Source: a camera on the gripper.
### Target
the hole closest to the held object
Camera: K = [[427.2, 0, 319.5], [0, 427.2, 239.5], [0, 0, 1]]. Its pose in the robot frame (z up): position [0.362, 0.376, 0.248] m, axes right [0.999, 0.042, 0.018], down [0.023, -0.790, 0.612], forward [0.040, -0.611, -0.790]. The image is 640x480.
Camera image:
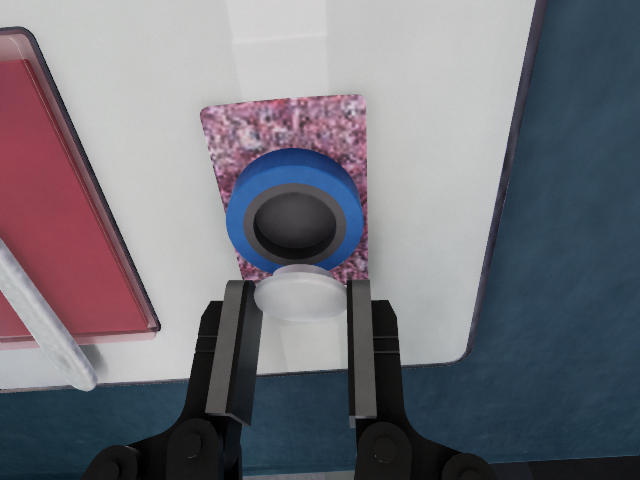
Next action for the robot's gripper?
Tilt the held object's rear end 20° nearer to the camera, pivoting on its leading end. Shift the held object 3 mm to the left. Then guide it straight in.
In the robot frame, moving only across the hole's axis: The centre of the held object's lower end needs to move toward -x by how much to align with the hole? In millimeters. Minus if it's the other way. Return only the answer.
3
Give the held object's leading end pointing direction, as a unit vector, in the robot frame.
[0.03, 0.34, -0.94]
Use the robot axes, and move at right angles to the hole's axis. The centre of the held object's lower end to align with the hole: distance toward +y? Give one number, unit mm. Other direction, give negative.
0
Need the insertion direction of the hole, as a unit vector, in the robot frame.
[0.00, 0.00, -1.00]
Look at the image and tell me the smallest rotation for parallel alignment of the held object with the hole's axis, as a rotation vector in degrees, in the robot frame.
[-20, 2, 0]
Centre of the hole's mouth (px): (295, 227)
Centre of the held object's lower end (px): (302, 279)
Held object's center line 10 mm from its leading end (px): (301, 308)
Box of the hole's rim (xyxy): [253, 192, 336, 259]
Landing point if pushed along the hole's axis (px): (303, 227)
